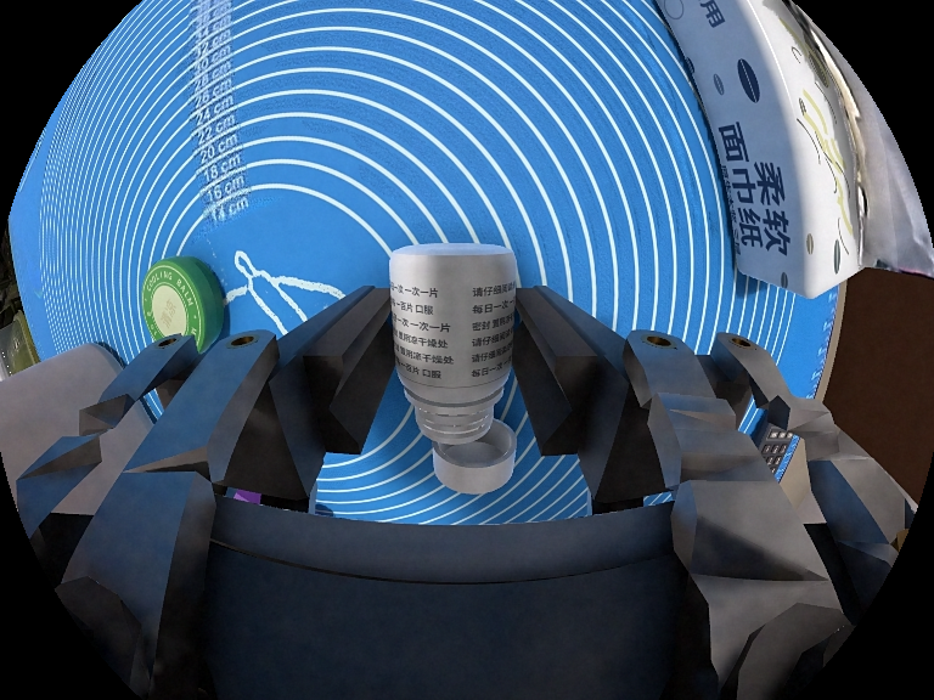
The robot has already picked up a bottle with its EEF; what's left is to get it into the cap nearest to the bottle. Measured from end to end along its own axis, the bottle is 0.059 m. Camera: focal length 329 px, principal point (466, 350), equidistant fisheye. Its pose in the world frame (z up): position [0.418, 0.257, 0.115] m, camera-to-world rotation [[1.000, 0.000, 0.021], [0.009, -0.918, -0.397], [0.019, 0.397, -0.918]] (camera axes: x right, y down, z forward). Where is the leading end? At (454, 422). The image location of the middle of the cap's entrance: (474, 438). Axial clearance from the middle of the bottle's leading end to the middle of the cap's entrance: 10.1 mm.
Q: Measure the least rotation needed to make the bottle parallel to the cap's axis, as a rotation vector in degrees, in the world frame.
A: [1, 0, 0]
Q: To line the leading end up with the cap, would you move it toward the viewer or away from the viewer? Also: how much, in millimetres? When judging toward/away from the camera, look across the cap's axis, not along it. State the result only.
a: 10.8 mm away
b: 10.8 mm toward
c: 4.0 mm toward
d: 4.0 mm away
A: d
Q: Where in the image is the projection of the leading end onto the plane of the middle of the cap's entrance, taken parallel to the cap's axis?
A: (454, 444)
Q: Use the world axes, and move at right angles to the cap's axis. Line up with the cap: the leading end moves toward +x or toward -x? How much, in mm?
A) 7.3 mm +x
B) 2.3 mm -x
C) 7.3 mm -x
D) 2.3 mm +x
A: A
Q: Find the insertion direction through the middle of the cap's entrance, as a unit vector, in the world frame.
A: [0.00, -1.00, 0.00]
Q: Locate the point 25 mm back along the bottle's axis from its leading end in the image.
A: (453, 356)
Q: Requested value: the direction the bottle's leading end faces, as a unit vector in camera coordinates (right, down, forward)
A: [-0.01, 0.93, 0.38]
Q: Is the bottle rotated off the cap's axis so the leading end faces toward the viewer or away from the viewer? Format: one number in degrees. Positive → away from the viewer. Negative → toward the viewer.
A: -1
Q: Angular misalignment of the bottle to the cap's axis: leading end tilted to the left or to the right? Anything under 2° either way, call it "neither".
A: neither
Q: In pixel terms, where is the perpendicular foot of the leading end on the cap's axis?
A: (475, 416)
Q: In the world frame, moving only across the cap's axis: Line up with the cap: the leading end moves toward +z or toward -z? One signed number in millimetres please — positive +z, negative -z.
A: -3.9
